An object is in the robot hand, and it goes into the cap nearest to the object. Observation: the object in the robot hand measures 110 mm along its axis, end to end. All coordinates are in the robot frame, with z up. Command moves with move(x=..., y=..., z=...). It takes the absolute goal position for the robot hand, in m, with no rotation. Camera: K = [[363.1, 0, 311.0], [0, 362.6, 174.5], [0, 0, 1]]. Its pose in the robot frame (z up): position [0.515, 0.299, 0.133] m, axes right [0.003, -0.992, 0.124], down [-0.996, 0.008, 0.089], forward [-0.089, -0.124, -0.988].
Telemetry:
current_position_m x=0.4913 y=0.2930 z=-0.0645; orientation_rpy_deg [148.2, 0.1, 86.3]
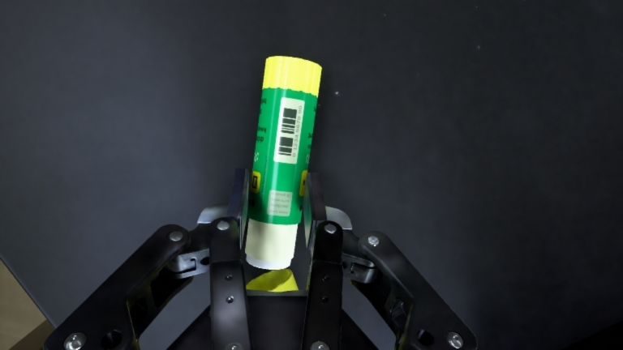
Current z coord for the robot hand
-0.0645 m
